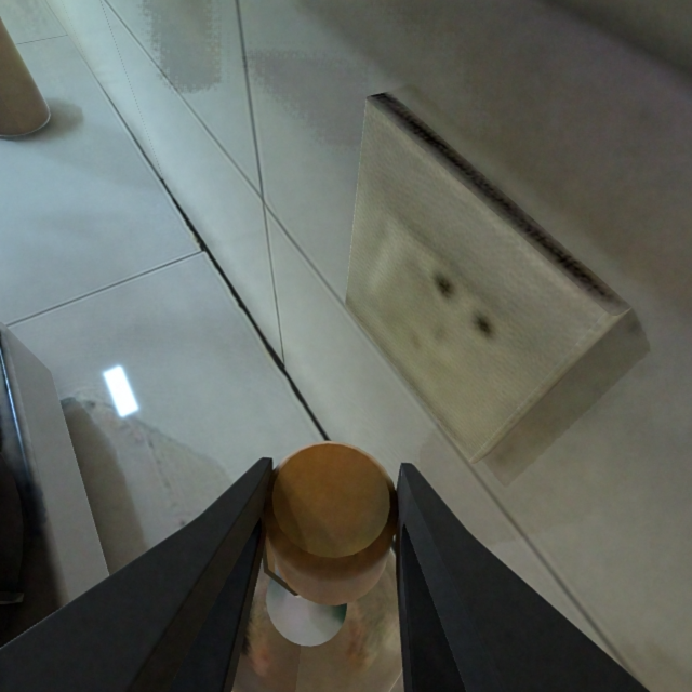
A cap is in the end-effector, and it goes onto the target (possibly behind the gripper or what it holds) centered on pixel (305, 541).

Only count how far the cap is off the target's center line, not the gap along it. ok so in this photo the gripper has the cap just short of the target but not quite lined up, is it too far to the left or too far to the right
too far to the right
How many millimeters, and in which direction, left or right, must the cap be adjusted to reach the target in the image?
7.4 mm, left
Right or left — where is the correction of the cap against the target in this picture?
Left
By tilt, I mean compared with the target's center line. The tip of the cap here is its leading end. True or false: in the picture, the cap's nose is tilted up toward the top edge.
False
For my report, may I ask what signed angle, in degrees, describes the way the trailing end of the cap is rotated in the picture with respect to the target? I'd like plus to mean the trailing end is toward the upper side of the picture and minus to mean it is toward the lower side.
+13°
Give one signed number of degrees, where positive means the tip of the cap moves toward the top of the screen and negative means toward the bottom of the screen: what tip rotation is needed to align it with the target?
13
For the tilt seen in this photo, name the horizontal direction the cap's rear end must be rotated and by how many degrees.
Left, 2°
